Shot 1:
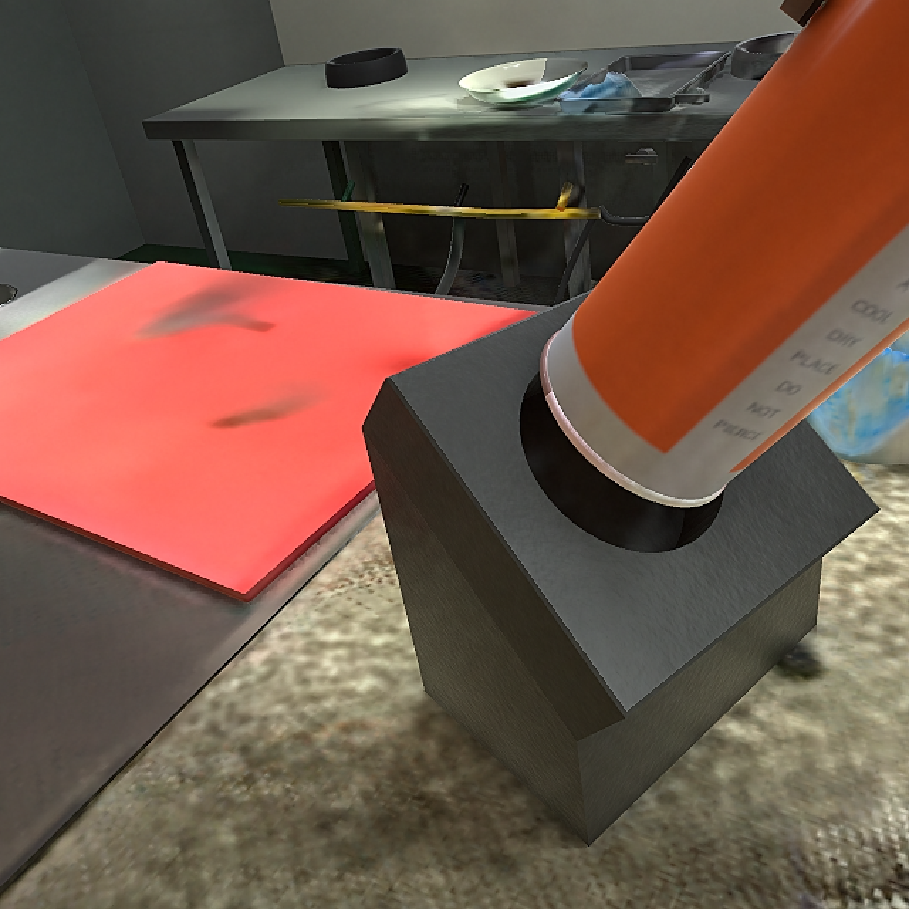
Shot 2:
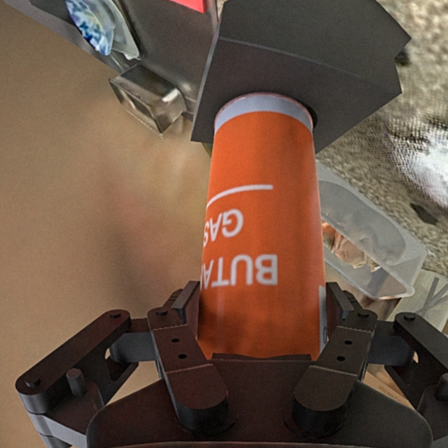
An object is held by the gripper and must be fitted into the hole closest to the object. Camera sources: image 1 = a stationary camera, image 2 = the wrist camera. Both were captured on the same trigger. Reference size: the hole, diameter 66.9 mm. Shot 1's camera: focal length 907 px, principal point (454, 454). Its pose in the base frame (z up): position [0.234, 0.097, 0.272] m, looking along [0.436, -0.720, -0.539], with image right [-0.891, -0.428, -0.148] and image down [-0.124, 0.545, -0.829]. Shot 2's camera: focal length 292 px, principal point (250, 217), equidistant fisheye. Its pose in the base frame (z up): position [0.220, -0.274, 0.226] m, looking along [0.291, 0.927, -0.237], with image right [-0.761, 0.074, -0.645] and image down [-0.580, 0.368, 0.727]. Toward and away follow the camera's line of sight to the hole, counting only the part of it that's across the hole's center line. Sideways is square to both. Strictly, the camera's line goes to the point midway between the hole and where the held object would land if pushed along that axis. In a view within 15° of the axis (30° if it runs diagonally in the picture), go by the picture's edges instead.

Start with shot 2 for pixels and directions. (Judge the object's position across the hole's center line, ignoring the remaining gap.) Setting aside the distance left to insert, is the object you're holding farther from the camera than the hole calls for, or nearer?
Nearer

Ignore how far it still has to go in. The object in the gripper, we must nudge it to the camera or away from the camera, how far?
Away from the camera, 5.0 mm.

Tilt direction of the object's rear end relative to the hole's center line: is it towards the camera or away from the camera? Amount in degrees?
Towards, 14°

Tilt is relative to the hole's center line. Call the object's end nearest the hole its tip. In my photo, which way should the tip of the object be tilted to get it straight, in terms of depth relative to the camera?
Toward the camera

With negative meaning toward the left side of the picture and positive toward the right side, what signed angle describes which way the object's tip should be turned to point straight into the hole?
+2°

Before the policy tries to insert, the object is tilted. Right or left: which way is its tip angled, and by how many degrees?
Left, 2 degrees
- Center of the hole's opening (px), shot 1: (625, 446)
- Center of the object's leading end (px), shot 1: (634, 414)
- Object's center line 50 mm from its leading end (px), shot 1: (752, 292)
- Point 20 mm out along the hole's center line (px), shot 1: (660, 411)
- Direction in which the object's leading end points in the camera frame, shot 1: [-0.47, 0.59, 0.66]
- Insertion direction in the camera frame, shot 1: [-0.33, 0.47, 0.82]
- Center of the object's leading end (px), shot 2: (263, 127)
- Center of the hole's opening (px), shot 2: (269, 121)
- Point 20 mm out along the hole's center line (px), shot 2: (268, 147)
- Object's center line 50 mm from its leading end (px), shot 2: (263, 192)
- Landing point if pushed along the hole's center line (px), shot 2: (263, 117)
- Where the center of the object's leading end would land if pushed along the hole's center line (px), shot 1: (621, 427)

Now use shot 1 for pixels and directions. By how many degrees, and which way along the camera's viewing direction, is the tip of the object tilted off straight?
14° toward the camera
